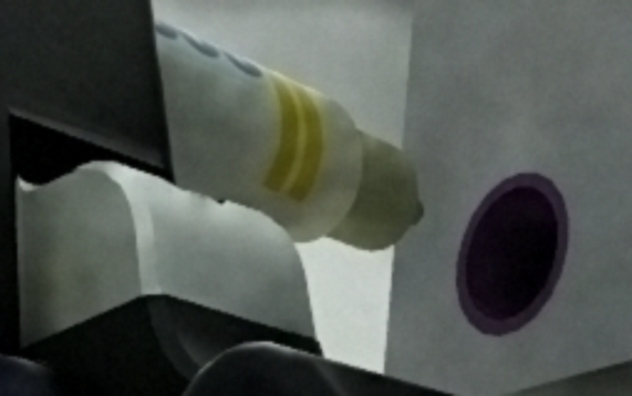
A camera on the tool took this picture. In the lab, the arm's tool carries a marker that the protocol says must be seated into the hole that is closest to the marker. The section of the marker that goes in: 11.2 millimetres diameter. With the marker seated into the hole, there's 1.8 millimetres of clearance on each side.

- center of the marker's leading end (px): [417, 213]
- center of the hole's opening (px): [510, 251]
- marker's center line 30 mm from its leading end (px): [234, 137]
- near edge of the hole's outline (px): [550, 273]
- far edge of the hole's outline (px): [473, 231]
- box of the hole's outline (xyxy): [465, 186, 557, 319]
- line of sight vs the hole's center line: 55°
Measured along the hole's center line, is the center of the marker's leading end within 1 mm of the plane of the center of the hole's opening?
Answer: no
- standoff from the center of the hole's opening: 12.4 mm
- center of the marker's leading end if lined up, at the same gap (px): [418, 201]
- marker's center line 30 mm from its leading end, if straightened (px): [187, 86]
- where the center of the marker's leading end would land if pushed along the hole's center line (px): [509, 263]
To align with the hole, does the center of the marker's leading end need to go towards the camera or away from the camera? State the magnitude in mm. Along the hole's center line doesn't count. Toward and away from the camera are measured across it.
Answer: away, 0.6 mm
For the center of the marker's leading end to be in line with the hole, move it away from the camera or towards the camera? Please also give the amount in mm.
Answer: away, 0.6 mm
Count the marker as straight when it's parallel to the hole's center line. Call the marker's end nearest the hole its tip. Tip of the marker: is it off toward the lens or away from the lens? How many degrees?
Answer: Away from the lens, 22°
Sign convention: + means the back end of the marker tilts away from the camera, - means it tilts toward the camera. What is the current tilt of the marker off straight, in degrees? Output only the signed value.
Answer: -22
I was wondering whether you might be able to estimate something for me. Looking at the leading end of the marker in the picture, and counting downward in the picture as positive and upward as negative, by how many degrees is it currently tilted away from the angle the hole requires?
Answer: -4°
